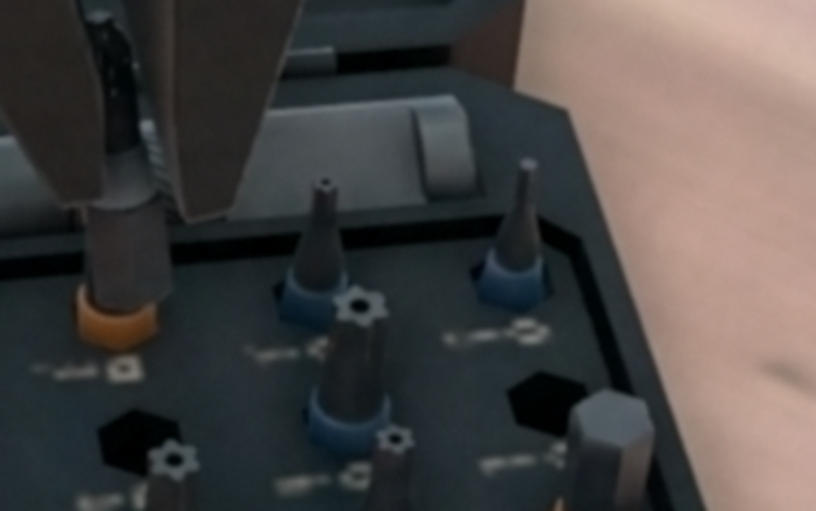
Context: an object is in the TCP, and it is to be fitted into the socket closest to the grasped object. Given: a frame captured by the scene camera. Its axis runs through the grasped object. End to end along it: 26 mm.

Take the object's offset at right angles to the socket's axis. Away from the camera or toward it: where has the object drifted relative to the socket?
Away from it
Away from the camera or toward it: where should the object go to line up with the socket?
Toward it
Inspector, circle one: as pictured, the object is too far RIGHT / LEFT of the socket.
Left
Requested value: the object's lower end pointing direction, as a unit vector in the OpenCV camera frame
[0.11, 0.84, 0.53]
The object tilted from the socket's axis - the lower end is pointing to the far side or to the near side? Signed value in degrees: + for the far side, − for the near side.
-14
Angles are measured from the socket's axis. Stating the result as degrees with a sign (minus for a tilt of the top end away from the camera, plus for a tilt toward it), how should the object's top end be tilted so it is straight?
+14°
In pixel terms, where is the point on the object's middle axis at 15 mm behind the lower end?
[113, 133]
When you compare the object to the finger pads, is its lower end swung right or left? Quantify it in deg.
1 deg left
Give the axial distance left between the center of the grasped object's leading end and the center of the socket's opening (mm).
15.2
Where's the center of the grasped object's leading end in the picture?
[133, 291]
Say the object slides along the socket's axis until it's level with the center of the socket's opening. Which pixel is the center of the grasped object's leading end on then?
[129, 416]
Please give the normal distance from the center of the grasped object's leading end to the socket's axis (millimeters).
3.2
